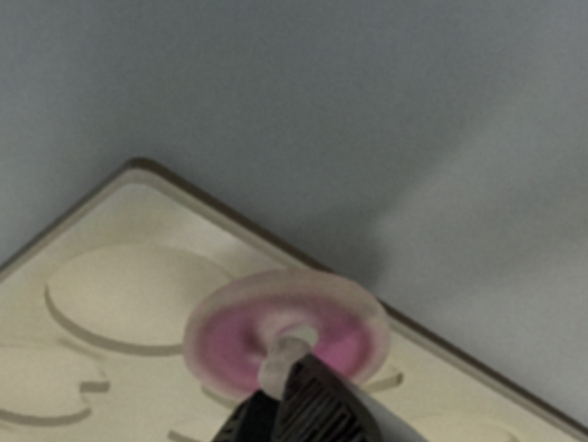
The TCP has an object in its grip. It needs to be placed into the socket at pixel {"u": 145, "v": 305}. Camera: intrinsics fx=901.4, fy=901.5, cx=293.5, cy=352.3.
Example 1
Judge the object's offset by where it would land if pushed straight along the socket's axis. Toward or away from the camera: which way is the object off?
Toward the camera
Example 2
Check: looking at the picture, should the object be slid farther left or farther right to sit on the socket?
Farther left
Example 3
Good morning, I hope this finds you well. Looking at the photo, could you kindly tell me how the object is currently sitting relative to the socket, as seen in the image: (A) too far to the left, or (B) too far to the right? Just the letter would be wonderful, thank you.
B
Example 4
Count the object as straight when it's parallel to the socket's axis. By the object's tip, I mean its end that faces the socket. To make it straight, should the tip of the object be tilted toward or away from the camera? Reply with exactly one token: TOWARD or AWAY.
TOWARD
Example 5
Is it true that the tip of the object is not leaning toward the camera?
Yes
